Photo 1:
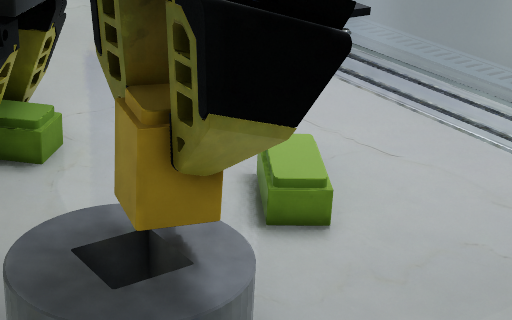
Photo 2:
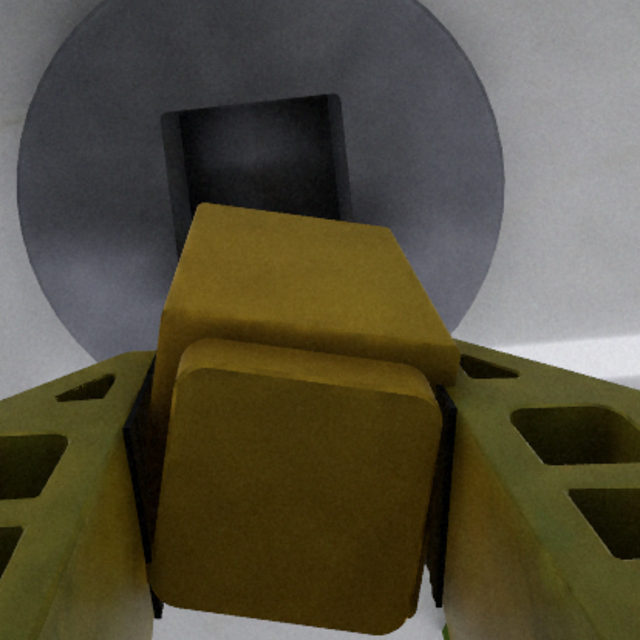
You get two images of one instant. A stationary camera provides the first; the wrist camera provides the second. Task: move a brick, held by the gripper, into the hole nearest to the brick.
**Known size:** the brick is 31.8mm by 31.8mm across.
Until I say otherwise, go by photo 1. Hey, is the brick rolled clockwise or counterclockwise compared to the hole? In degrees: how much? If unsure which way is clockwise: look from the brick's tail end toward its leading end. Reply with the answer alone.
clockwise, 14°

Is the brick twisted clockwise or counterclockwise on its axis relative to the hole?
clockwise

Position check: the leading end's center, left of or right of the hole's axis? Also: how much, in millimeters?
right, 12.6 mm

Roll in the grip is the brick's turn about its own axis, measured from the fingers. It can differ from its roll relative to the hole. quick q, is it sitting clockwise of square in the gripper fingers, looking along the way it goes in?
yes

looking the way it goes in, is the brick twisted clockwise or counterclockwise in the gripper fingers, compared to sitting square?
clockwise

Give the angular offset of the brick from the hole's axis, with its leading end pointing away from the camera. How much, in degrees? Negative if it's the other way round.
0

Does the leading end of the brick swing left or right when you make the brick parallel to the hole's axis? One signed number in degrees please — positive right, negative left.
+1

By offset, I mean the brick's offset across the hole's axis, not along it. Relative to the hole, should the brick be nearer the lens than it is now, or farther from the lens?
Nearer

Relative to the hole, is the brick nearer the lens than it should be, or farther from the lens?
Farther
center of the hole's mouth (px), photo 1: [131, 256]
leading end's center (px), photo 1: [166, 206]
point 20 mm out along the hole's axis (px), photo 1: [131, 207]
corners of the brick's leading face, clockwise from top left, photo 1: [113, 193], [193, 184], [221, 221], [136, 231]
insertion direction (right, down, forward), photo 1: [-0.05, 0.92, 0.39]
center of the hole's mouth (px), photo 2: [259, 191]
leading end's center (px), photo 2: [281, 307]
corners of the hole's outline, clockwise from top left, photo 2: [159, 113], [340, 92], [358, 269], [181, 288]
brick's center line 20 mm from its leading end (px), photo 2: [285, 374]
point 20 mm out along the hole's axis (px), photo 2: [260, 224]
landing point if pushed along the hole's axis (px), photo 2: [278, 272]
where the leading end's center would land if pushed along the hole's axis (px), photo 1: [166, 243]
